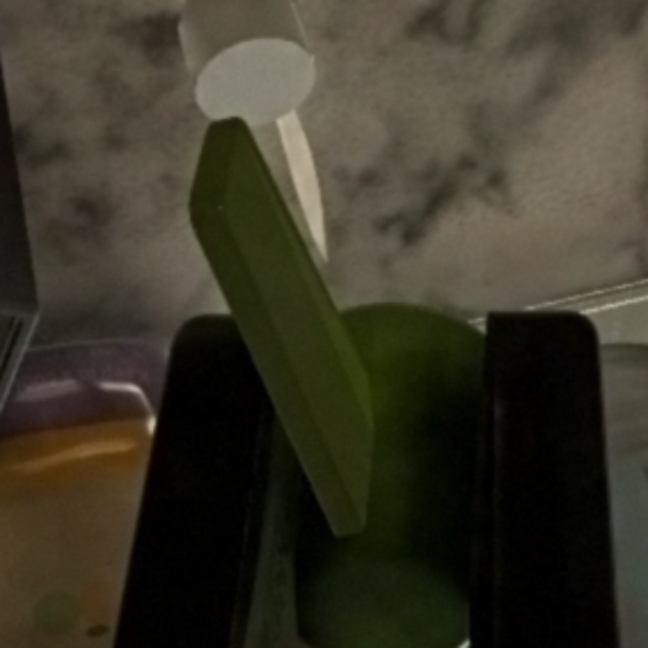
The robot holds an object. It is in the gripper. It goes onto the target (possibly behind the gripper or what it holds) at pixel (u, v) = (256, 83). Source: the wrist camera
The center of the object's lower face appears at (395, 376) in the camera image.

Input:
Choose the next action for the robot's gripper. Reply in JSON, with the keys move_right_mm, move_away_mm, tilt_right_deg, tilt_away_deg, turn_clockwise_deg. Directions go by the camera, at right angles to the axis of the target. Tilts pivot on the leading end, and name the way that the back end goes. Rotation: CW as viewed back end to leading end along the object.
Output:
{"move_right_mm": -3.5, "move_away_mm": -5.2, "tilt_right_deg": 16, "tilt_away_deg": 13, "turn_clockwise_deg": 0}
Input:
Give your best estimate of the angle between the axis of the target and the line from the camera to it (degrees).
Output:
46°
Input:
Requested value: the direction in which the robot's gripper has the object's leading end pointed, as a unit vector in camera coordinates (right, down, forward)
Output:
[0.03, -0.55, 0.84]
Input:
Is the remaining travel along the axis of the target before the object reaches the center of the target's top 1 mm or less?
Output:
No
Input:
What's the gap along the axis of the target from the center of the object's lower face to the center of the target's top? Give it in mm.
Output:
26.9 mm
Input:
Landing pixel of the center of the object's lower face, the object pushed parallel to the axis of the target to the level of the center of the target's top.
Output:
(310, 113)
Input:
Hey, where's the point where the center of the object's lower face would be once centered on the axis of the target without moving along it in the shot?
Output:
(335, 351)
